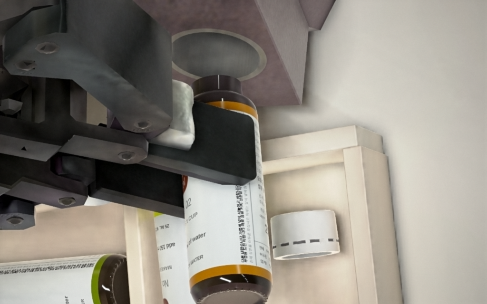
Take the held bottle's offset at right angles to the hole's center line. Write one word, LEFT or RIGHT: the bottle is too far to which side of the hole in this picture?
RIGHT
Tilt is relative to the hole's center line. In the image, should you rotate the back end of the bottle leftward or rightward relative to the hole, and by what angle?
Leftward, 10°
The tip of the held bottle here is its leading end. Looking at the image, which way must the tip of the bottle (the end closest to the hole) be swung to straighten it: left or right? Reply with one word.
right
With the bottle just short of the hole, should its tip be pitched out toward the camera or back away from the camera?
Back away from the camera
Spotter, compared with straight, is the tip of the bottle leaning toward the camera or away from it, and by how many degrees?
Toward the camera, 2°
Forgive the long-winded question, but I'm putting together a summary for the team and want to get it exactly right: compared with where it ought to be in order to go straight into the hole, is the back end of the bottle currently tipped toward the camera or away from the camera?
Away
